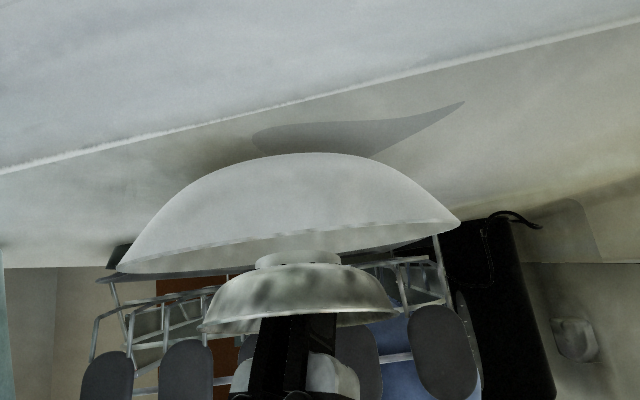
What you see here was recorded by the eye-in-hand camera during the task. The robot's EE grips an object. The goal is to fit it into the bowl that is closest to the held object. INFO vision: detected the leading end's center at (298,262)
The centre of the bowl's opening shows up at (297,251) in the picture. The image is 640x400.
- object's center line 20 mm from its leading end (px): (300,309)
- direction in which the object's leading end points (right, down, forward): [-0.07, -0.89, 0.45]
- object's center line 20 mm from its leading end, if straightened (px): (304,309)
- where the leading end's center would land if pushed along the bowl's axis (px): (297,251)
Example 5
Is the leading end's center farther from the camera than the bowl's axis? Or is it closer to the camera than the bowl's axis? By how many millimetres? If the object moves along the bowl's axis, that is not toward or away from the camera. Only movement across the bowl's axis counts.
Can't tell exactly from this view: probably between 8.0 mm closer and 20.0 mm farther. I'd look again from closer, or from another side.
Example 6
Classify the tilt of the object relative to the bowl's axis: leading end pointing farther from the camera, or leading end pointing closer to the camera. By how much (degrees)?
farther, 14°
